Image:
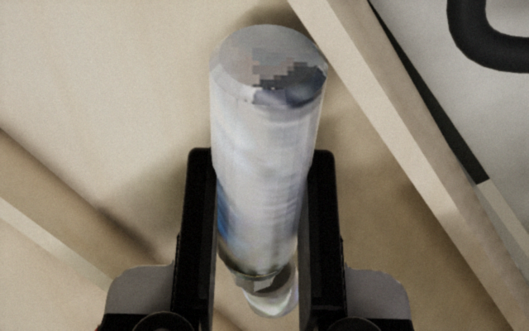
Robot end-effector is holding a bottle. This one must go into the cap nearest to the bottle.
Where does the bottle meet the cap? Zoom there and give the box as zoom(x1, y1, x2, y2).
zoom(130, 101, 360, 331)
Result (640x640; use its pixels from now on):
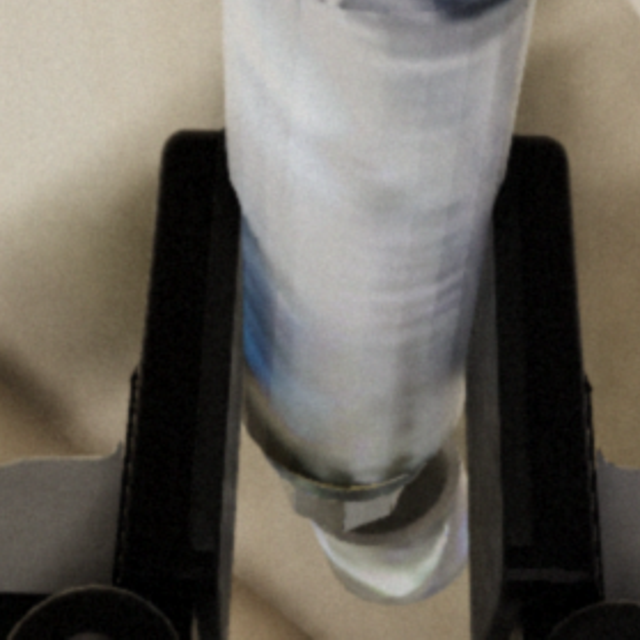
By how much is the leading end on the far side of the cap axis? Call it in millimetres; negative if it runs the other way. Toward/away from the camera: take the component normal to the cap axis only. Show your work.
Leading end at [342, 470], cap at [379, 473]
Gap along the axis ≈ 8.4 mm
Pushed straight in, it lands at [359, 515]
Its miss has a component of 32.0 px towards the camera
Scale that way ≈ 7.9 px/mm
Offset = 32.0 / 7.9 = 4.1 mm
=> -4.1
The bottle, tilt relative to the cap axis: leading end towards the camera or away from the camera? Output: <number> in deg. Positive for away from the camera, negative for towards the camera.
9
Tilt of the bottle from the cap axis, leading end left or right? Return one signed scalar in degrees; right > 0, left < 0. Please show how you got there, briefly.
Leading end at [342, 470]
50 mm back along its center line: [366, 146]
If it were straight, that would be at [208, 118]
The difference has a component of 136.8 px right
At about 12.79 px/mm, that's 136.8 / 12.79 = 10.7 mm
Its tail end leans asin(10.7 / 50) = 12° that way, so its leading end points left
=> -12
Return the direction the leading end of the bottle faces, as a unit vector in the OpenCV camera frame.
[-0.05, 0.64, 0.77]
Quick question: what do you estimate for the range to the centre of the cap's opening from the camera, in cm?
17.4 cm
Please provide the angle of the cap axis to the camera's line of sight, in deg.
35°
